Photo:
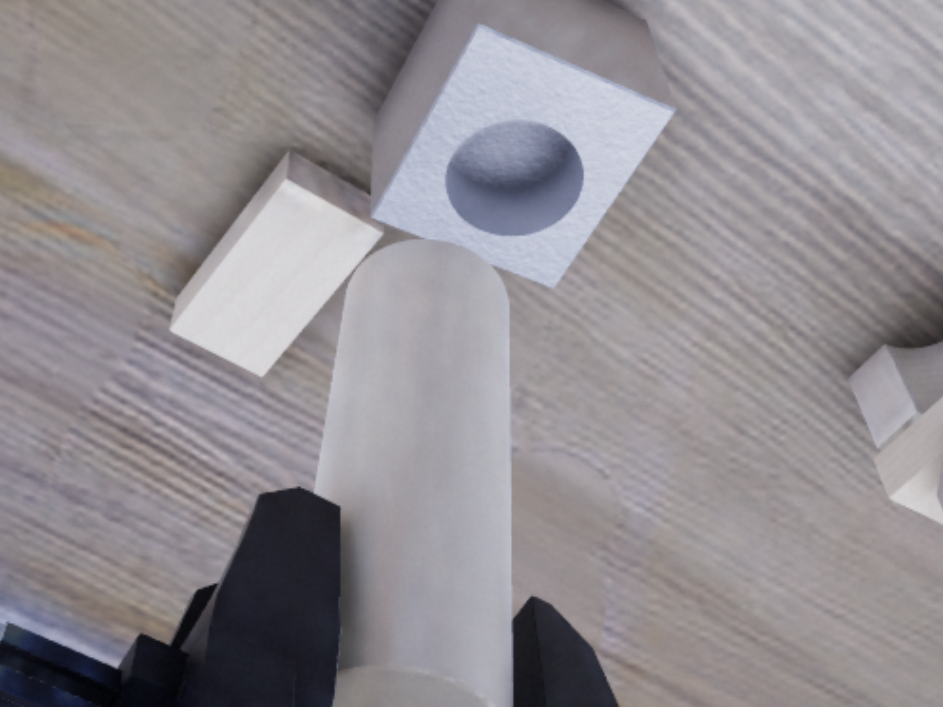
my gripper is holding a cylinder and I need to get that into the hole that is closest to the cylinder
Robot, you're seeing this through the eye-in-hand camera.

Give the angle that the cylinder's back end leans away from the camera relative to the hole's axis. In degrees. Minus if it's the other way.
-1
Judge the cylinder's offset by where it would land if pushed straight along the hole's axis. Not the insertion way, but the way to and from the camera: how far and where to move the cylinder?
11.7 mm farther from the camera
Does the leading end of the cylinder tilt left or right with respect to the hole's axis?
right
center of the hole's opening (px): (514, 180)
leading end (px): (426, 306)
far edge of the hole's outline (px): (517, 236)
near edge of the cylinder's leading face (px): (419, 238)
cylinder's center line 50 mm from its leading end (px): (410, 506)
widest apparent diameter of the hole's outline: 139 px
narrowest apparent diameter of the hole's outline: 115 px
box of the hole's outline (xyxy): [445, 120, 583, 236]
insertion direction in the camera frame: [0.01, -0.59, 0.81]
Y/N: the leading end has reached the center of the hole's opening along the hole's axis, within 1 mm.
no
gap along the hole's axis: 57.6 mm
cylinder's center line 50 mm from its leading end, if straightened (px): (431, 511)
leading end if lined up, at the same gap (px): (535, 347)
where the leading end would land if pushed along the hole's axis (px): (423, 142)
